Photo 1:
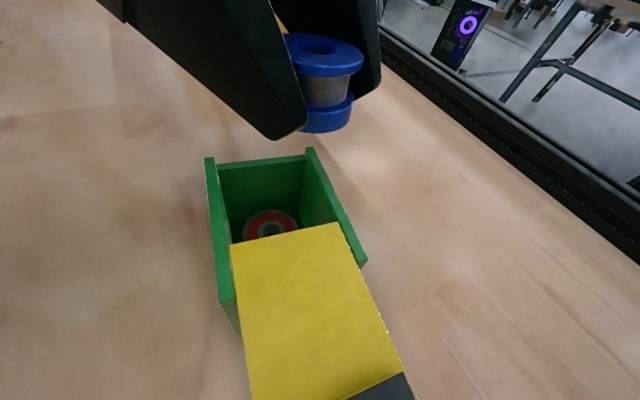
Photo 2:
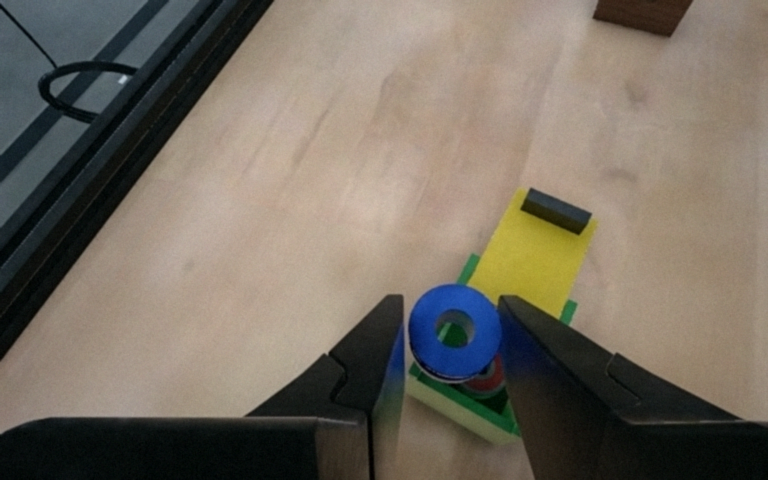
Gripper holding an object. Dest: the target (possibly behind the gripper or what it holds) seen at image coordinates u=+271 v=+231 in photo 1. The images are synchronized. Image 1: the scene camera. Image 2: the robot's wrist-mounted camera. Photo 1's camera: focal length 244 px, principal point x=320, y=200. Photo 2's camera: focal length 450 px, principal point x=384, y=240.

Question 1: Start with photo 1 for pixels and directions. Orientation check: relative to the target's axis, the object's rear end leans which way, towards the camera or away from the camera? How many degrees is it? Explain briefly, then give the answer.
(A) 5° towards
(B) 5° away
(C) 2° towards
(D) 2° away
If it were straight, the object would be seen about 58° from end-on
It's seen about 63° from end-on
Its rear end leans 63 - 58 = 5° away from the camera, so its lower end points towards the camera
So: B

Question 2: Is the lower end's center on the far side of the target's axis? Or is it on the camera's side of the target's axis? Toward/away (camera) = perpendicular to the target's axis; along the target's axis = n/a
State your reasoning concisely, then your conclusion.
Photo 1: lower end at x=309, y=111, target at x=271, y=231
Photo 2: lower end at x=450, y=340, target at x=481, y=365
Let g be the gap along the axis, d the offset away from photo 1's camera, and s the offset to the right in photo 1
s ≈ 7.5 mm
In photo 1 it looks 29.3 mm out along the axis: 0.51 g + 0.86 d - 0.08 s = 29.3
In photo 2 it looks 0.1 mm out along the axis: 0.26 g - 0.96 d + 0.13 s = 0.1
Solving: g = 39.2 mm, d = 11.5 mm
So: far side

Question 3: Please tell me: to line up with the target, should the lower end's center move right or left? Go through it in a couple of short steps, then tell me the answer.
Lower end at x=309, y=111, target at x=271, y=231
Gap along the axis ≈ 39.1 mm
Pushed straight on, it lands at x=295, y=206
Its miss has a component of 21.6 px right
Scale that way ≈ 2.86 px/mm
Offset = 21.6 / 2.86 = 7.6 mm
So: left
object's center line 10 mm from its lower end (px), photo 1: x=313, y=68
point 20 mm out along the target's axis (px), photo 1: x=272, y=194
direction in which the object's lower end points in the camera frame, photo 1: [-0.12, 0.68, 0.73]
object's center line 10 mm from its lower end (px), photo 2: x=453, y=331
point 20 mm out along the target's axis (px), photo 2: x=492, y=350
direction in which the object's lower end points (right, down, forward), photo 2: [0.06, 0.38, 0.92]
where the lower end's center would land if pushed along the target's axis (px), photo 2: x=438, y=371
